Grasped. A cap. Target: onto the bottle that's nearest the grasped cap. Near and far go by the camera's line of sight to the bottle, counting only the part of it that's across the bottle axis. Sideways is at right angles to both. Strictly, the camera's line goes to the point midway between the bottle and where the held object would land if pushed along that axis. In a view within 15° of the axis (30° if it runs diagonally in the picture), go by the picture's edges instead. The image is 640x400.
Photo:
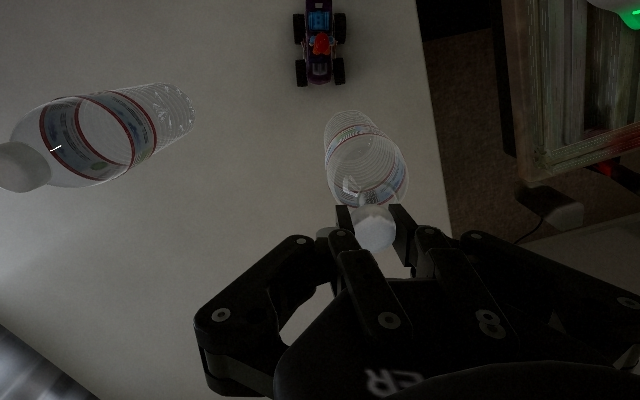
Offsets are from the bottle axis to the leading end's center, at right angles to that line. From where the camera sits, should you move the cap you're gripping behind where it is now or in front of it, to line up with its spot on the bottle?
In front
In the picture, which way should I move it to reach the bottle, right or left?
right
